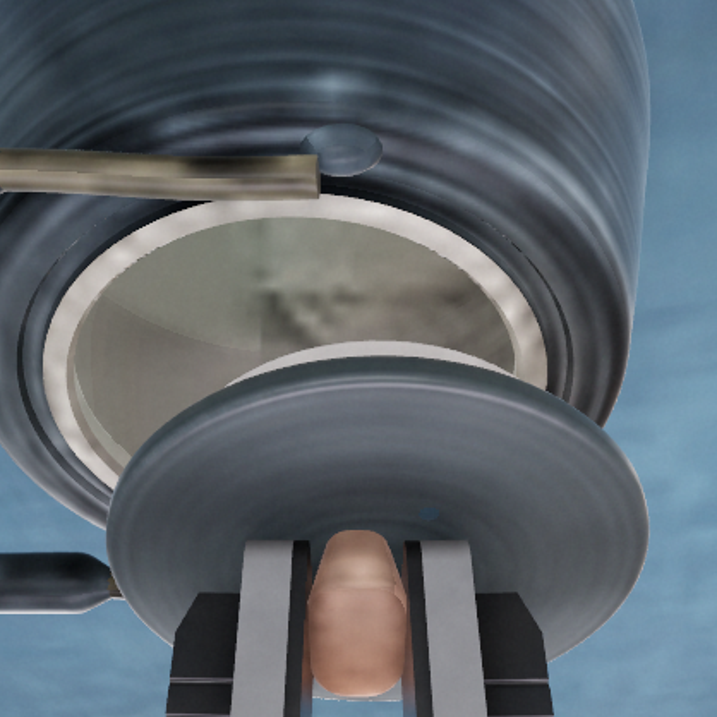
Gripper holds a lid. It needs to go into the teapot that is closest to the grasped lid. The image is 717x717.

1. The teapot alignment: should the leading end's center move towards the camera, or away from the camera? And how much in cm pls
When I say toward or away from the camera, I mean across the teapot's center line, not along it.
0.80 cm towards
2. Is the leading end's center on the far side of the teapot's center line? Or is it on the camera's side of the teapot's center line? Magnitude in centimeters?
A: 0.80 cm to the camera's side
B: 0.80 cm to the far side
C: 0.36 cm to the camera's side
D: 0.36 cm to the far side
B
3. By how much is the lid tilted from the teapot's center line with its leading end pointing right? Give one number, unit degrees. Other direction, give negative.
0.8
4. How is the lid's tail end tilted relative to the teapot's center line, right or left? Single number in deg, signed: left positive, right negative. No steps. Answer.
0.8
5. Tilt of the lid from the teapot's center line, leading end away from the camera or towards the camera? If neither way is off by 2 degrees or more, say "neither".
neither
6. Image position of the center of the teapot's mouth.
(294, 400)
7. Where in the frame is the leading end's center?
(372, 485)
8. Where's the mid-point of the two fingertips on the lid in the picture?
(356, 640)
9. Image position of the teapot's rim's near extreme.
(285, 219)
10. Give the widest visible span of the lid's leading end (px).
402
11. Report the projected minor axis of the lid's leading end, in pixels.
260
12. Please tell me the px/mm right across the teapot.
8.4
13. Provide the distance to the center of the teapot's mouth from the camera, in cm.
14.1 cm
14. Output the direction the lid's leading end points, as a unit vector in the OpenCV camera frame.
[0.03, -0.79, 0.61]
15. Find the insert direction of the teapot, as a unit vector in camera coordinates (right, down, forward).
[0.01, -0.80, 0.59]
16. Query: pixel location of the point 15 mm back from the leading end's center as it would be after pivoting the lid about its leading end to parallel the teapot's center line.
(376, 588)
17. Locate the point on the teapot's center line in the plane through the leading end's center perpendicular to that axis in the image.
(294, 443)
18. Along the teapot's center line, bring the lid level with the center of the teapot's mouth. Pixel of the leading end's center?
(370, 443)
